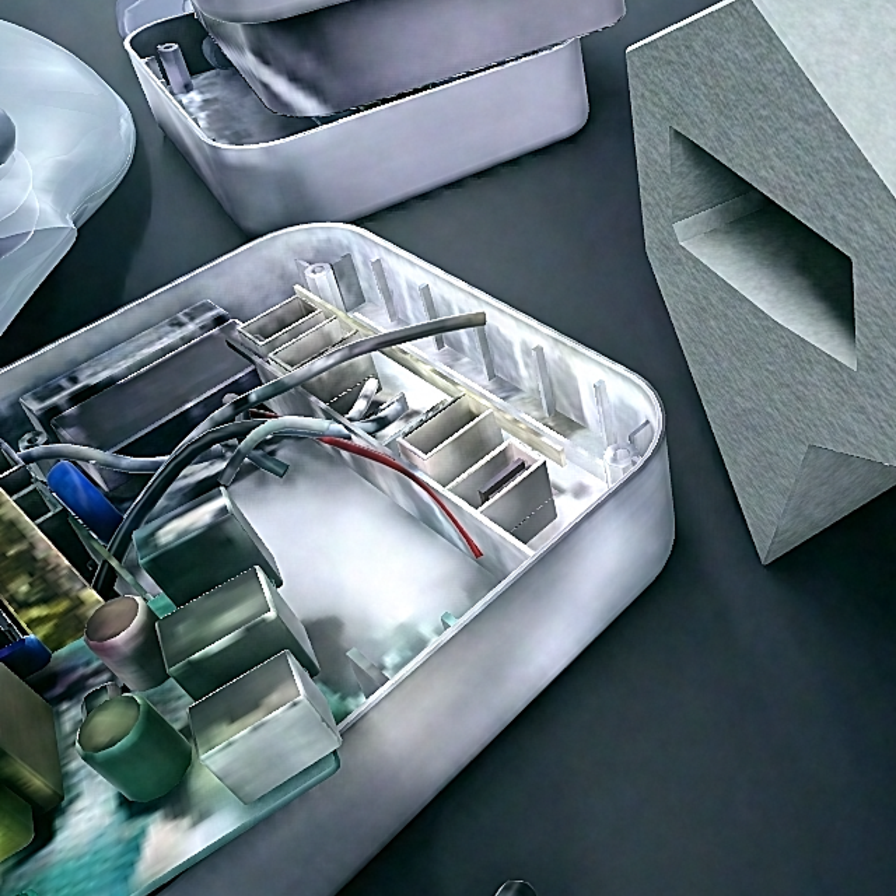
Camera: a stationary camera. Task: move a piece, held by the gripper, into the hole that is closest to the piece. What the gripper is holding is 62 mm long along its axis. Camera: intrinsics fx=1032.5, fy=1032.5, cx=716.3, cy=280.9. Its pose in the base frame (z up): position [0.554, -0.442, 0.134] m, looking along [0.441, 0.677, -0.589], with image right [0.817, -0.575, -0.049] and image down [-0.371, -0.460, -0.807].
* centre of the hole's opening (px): x=754, y=245
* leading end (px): x=288, y=613
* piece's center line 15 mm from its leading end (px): x=150, y=692
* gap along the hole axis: 63.9 mm
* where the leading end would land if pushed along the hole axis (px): x=752, y=375
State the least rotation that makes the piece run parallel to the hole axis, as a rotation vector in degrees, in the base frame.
[0, 7, 2]
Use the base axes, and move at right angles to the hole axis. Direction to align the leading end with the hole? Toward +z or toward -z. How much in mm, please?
22.4 mm +z
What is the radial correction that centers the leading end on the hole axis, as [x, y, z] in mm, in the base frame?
[0.0, -1.4, 22.4]
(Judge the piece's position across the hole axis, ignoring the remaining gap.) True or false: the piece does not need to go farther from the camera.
True
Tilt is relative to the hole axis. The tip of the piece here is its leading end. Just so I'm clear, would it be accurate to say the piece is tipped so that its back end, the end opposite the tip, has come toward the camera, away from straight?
No
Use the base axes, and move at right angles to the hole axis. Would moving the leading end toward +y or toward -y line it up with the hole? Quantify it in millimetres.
1.4 mm -y
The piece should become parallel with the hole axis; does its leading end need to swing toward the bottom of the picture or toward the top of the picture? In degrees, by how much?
3.4° down
